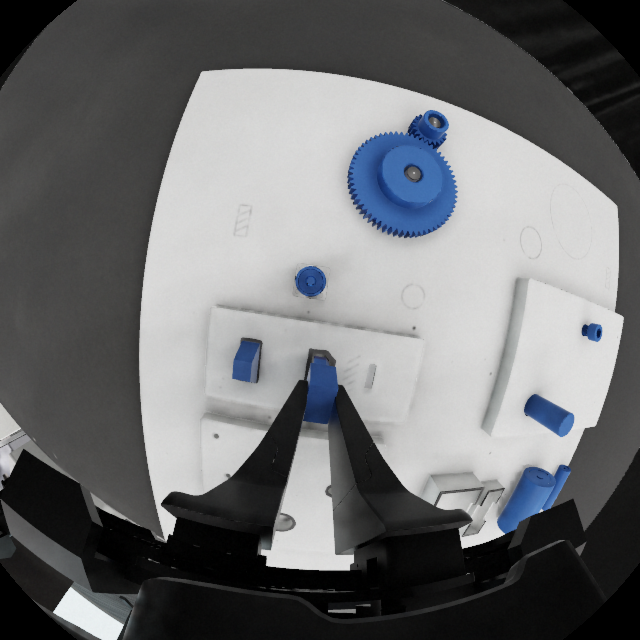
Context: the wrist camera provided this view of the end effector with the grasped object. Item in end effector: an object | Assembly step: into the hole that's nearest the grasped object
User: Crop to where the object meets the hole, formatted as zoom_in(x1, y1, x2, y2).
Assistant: zoom_in(280, 330, 380, 430)
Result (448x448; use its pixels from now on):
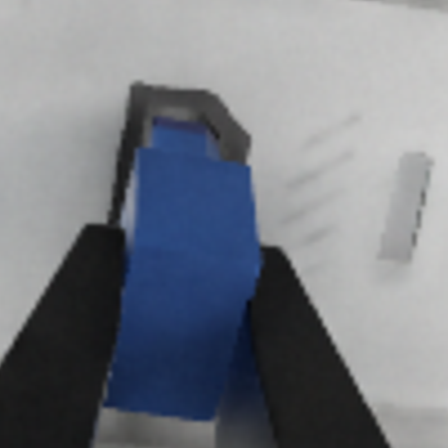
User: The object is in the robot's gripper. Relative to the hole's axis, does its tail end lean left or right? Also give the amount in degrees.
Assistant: 2 deg left
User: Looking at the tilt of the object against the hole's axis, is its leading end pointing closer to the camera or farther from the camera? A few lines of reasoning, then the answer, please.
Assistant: If it were straight, the object would be seen about 18° from end-on
It's seen about 34° from end-on
Its tail end leans 34 - 18 = 16° farther from the camera, so its leading end points closer to the camera
Answer: closer
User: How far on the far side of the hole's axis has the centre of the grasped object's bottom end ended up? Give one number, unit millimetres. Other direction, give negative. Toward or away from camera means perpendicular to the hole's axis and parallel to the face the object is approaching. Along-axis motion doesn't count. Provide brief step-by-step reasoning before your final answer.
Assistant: Leading end at (173, 182), hole at (178, 185)
Gap along the axis ≈ 3.6 mm
Pushed straight in, it lands at (172, 173)
Its miss has a component of 12.7 px closer to the camera
Scale that way ≈ 8.17 px/mm
Offset = 12.7 / 8.17 = 1.6 mm
Answer: -1.6
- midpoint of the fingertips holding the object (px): (165, 264)
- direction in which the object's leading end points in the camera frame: [-0.01, -0.40, 0.92]
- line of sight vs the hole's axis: 18 deg
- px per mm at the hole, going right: 8.6
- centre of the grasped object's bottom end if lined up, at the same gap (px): (178, 195)
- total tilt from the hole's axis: 17 deg
